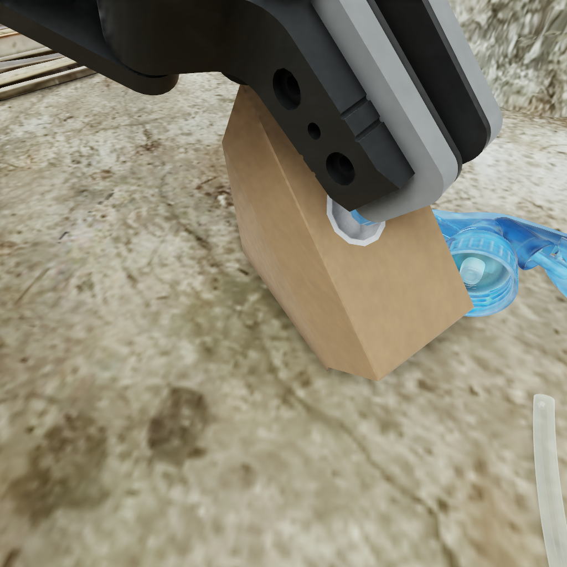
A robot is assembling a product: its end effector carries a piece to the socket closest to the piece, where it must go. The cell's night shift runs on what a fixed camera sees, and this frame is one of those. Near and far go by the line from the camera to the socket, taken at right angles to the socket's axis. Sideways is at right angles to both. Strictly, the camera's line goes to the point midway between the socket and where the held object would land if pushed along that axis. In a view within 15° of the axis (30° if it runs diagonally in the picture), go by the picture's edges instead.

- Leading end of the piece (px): [364, 206]
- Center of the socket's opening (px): [357, 211]
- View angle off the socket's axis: 41°
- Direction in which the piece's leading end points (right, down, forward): [-0.40, 0.05, 0.91]
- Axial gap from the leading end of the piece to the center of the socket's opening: 0.0033 m
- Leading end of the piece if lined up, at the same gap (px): [364, 207]
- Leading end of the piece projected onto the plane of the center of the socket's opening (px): [356, 210]

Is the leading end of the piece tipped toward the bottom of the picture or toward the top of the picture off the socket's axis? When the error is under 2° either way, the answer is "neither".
Up
